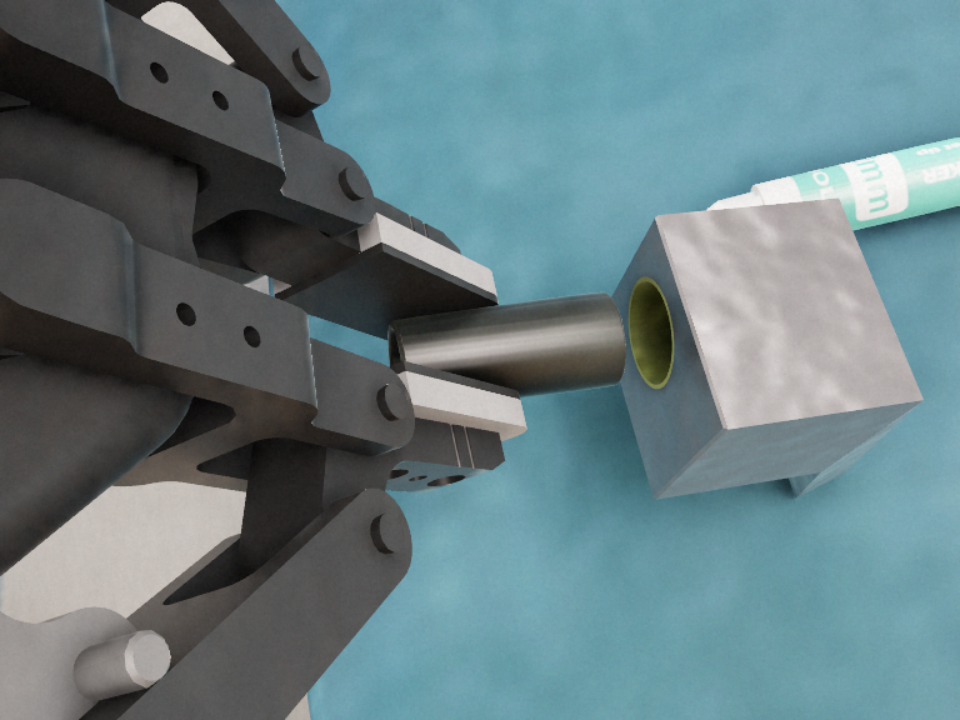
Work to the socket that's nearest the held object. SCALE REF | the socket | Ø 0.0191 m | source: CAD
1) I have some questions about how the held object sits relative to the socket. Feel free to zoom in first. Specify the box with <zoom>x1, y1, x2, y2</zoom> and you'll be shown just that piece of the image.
<zoom>350, 150, 700, 500</zoom>
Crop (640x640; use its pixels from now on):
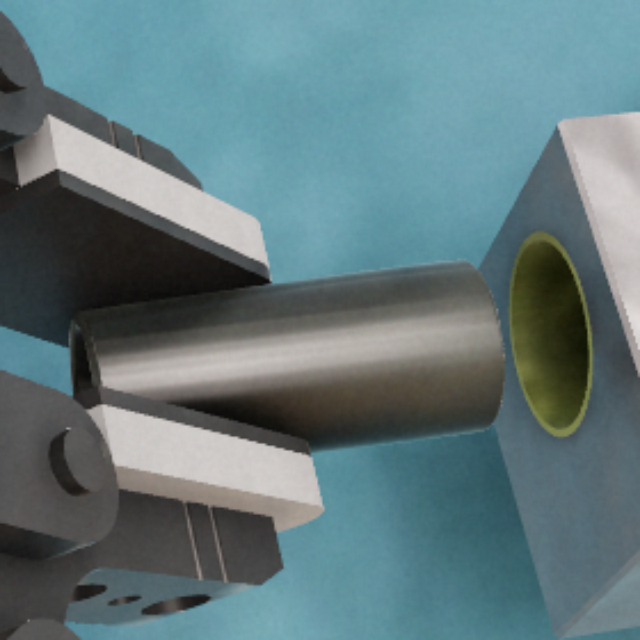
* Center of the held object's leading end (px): (472, 345)
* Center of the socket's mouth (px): (548, 334)
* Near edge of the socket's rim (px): (587, 329)
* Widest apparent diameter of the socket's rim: 190 px
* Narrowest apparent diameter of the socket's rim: 74 px
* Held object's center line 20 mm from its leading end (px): (280, 370)
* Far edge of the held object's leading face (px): (442, 348)
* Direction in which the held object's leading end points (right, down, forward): [0.97, -0.13, 0.23]
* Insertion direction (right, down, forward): [0.97, -0.12, 0.22]
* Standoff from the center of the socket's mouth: 7.8 mm
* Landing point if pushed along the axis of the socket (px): (545, 336)
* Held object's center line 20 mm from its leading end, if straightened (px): (279, 369)

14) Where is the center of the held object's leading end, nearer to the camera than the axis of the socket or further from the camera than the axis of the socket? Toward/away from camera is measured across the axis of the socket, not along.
Further
